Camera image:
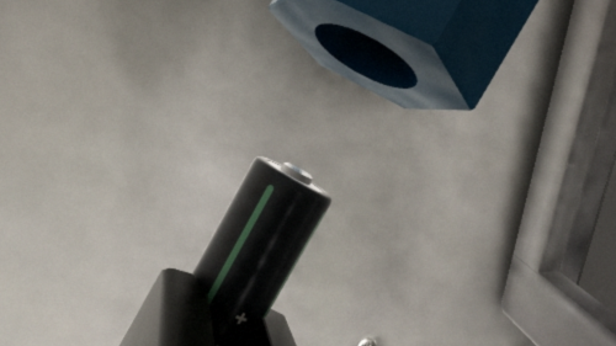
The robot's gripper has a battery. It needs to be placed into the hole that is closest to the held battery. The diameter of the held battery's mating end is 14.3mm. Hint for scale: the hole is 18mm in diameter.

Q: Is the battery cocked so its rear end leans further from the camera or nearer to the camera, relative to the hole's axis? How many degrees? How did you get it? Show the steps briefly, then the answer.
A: Leading end at (299, 169)
20 mm back along its center line: (238, 274)
If it were straight, that would be at (234, 276)
The difference has a component of 3.1 px further from the camera
At about 1.02 px/mm, that's 3.1 / 1.02 = 3.0 mm
Its rear end leans asin(3.0 / 20) = 9° that way, so its leading end points nearer to the camera
Answer: Further, 9°
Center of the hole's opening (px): (364, 57)
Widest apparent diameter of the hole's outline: 116 px
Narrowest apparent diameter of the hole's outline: 37 px
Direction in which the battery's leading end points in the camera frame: [0.48, -0.87, -0.14]
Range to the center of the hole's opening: 8.5 cm
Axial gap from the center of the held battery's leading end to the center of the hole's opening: 20.3 mm
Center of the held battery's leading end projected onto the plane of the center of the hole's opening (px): (363, 60)
